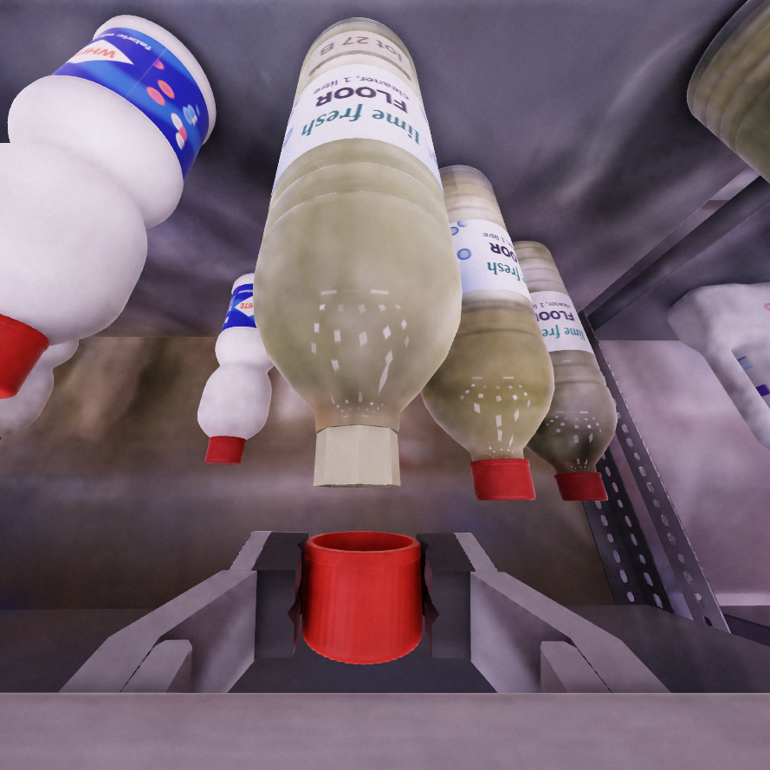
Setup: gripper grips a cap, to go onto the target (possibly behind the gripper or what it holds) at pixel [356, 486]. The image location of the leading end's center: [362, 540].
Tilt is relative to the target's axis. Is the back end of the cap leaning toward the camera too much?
No
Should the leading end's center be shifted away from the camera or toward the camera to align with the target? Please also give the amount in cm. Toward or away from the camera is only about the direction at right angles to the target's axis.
Hard to tell from this view: somewhere between 1.50 cm toward and 0.80 cm away. A closer look or another angle would help.
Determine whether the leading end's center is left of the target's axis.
No
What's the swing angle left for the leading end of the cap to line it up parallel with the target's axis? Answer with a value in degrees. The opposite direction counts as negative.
1
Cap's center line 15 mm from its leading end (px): [362, 611]
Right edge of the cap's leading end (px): [420, 540]
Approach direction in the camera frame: [0.00, -0.88, 0.48]
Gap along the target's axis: 1.31 cm
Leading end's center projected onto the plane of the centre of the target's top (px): [362, 486]
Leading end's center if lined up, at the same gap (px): [356, 539]
